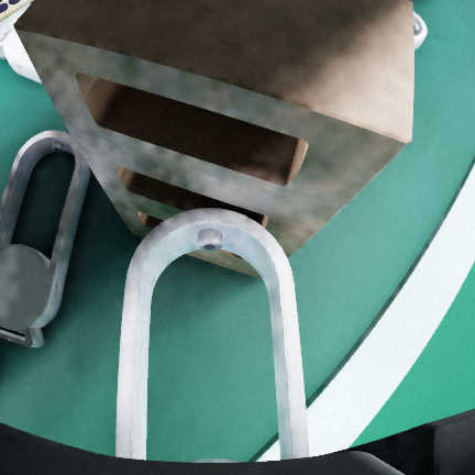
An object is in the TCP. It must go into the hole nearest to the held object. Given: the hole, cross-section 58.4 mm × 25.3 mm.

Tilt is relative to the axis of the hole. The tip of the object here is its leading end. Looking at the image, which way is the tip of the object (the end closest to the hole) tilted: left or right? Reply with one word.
left
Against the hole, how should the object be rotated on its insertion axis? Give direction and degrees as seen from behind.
Clockwise 4°
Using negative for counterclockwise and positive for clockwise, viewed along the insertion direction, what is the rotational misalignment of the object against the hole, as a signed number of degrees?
-4°
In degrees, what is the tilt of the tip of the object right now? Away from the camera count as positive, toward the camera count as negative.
+15°
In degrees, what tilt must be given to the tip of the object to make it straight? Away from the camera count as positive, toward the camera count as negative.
-15°
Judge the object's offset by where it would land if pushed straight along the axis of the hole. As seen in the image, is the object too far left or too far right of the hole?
Too far right
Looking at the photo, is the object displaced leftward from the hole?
No
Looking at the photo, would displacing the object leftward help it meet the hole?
Yes
